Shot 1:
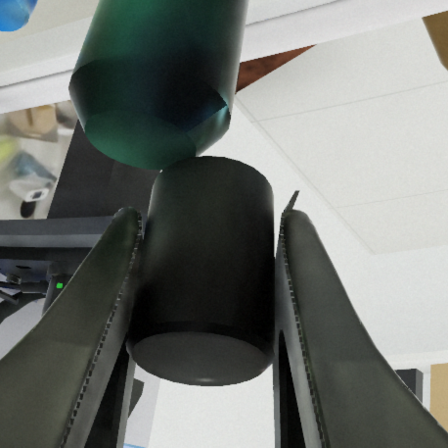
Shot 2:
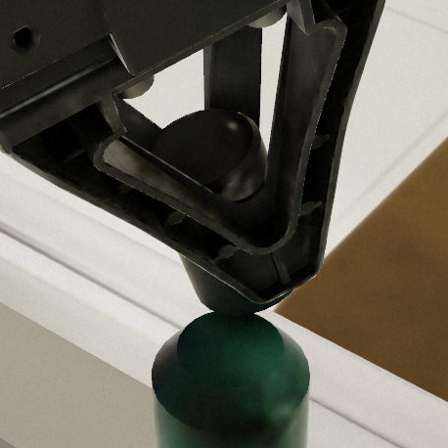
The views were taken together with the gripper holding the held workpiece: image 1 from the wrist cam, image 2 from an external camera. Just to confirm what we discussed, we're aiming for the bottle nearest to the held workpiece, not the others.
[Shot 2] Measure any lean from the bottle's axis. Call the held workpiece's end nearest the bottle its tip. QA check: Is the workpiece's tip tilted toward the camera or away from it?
The tip is tilted 2° away from the camera.
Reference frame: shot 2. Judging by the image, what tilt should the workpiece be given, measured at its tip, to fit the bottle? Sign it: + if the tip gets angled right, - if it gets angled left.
-16°
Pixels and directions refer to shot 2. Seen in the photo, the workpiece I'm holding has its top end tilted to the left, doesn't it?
Yes
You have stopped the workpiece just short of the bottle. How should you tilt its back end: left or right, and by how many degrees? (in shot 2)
Right, 16°
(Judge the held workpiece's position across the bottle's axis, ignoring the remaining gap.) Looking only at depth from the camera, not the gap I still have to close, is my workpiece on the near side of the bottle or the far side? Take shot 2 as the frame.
It's on the far side.
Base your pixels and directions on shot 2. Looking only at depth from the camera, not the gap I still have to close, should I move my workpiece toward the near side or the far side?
Toward the near side.
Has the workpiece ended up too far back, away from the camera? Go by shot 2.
Yes
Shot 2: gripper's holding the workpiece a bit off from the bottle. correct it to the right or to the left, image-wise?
to the left
